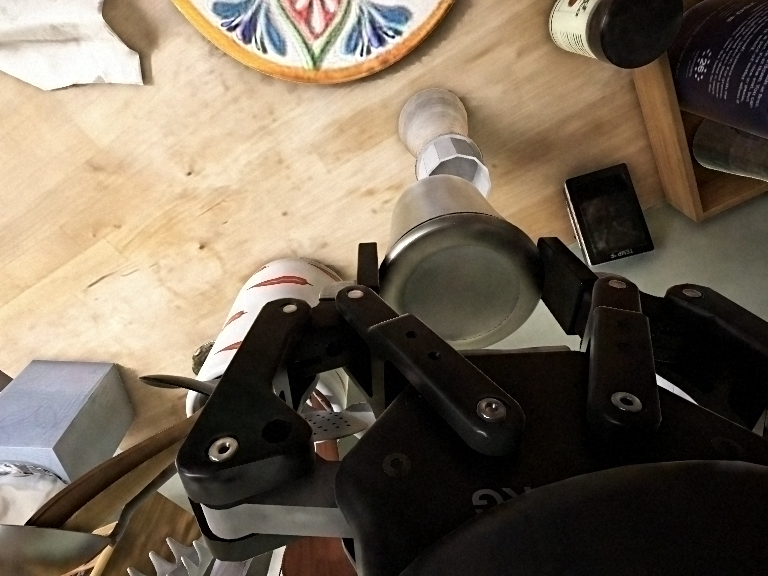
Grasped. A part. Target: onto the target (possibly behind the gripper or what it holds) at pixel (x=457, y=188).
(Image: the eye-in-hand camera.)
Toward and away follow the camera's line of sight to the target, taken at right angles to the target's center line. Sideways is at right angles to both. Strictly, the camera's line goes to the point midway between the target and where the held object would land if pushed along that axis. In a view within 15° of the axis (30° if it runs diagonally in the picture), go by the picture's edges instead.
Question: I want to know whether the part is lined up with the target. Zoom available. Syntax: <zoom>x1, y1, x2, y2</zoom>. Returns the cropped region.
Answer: <zoom>290, 60, 550, 320</zoom>
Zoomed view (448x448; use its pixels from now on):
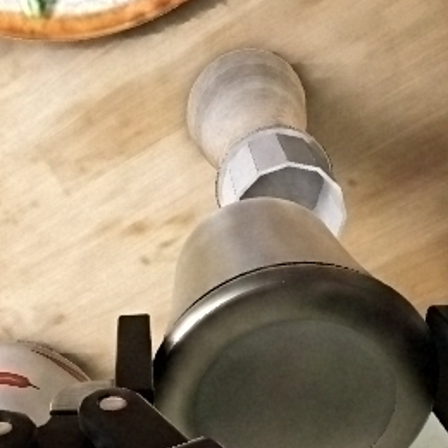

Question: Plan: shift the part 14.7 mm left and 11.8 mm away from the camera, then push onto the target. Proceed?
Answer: Not yet. That move goes the wrong way. Swing the part's tail end 3.0° toward the camera, pivoting on its leading end. Move the part 14.7 mm right and 11.8 mm away from the camera. Then slide it straight on.

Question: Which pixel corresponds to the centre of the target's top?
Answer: x=287, y=220

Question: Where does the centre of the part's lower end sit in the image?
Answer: x=256, y=276

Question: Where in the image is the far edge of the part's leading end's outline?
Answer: x=279, y=341

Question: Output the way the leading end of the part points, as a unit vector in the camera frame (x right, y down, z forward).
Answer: [-0.03, -0.59, 0.81]

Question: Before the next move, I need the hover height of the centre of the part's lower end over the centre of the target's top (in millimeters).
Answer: 60.3

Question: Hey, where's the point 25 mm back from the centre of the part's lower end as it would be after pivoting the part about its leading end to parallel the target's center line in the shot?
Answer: x=266, y=316

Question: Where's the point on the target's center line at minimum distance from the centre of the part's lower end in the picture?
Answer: x=316, y=294

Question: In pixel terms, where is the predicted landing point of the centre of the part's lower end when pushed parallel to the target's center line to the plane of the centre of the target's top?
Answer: x=239, y=205

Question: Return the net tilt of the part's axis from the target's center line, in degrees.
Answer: 3.0
